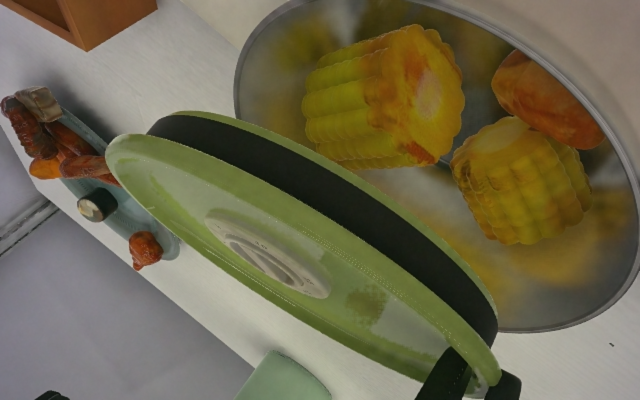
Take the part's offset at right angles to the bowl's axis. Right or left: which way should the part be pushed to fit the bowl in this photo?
It should be pushed to the right.

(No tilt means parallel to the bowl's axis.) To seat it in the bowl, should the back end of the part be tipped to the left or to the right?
left

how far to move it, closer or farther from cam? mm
closer, 17.8 mm

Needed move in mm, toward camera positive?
17.8 mm

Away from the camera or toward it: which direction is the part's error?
Away from the camera.

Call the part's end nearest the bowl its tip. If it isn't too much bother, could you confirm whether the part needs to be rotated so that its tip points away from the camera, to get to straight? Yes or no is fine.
Yes
